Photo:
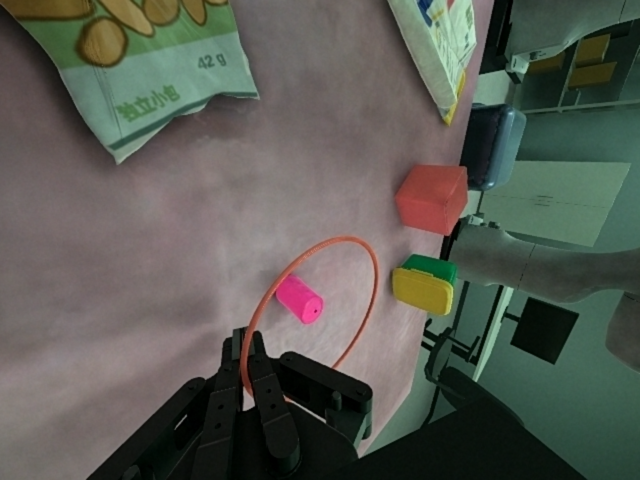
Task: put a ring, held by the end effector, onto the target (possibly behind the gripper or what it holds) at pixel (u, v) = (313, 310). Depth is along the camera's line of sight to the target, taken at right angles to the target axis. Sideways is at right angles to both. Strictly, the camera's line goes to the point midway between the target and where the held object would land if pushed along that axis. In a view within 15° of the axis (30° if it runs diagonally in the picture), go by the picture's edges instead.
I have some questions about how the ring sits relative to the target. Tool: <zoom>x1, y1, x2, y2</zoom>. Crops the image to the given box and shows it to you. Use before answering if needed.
<zoom>180, 190, 470, 480</zoom>
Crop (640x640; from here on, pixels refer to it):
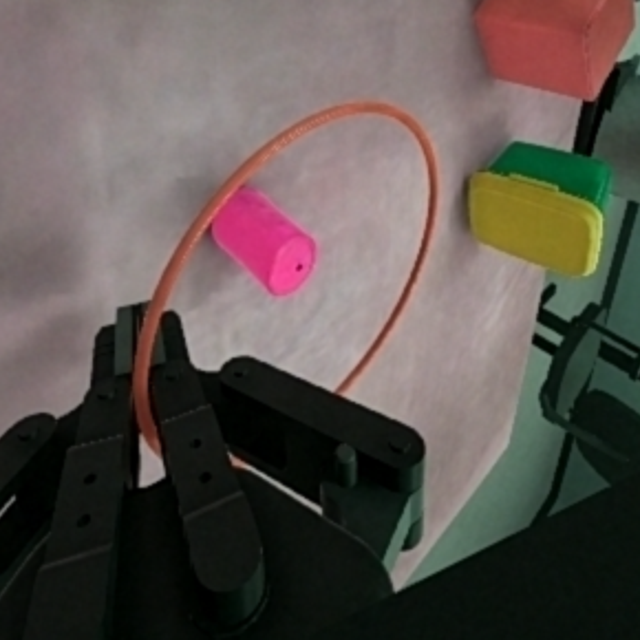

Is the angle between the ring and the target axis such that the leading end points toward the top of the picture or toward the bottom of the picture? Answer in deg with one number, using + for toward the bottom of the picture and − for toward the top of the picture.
-1

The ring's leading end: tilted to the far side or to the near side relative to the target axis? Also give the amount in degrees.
Near side, 2 degrees

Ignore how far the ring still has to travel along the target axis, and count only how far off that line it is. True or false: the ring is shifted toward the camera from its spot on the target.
True

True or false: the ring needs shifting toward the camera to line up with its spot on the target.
False

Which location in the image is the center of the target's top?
x=293, y=266

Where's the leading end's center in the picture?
x=317, y=284

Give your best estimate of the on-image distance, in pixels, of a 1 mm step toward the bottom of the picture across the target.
2.5

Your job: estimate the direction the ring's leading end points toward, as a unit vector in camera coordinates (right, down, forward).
[-0.68, -0.31, 0.67]

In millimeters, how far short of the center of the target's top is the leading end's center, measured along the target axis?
20.2 mm

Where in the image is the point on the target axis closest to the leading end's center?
x=327, y=291

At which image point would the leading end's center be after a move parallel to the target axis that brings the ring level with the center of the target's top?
x=283, y=259
